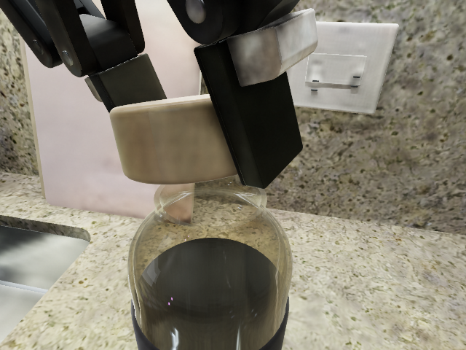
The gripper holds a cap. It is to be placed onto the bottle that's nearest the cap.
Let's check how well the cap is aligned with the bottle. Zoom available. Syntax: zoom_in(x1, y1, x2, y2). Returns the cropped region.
zoom_in(60, 20, 300, 260)
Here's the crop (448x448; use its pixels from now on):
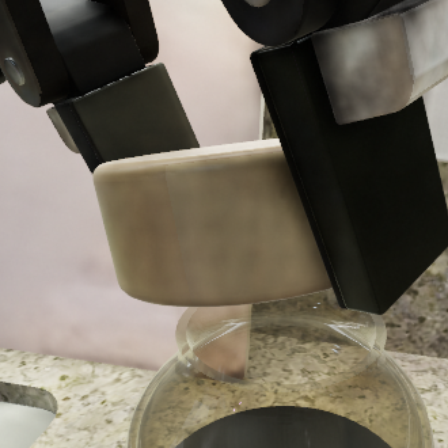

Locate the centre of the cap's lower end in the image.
[263, 264]

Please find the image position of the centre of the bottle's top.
[282, 324]

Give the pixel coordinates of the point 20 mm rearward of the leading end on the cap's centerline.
[246, 152]

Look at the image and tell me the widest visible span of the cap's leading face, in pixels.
283 px

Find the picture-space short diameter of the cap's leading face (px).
70 px

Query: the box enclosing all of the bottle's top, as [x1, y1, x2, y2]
[174, 275, 387, 391]

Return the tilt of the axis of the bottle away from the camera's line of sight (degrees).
57°

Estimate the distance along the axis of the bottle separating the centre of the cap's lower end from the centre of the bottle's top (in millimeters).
13.8 mm

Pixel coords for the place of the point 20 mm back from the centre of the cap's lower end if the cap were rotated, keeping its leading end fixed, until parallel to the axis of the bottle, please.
[261, 155]

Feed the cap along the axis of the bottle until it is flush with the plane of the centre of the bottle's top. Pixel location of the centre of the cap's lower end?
[264, 327]

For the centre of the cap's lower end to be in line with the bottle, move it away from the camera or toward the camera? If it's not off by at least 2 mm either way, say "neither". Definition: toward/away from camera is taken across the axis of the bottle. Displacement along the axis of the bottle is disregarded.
neither

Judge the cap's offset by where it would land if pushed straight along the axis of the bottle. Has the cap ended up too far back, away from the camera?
No

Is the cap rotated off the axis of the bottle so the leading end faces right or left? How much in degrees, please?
right, 7°

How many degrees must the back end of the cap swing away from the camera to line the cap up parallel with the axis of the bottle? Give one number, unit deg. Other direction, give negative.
-12

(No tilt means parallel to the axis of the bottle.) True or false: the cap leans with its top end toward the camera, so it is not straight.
False

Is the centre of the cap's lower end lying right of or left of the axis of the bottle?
left

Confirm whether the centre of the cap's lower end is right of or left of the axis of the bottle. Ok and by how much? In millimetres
left, 3.5 mm
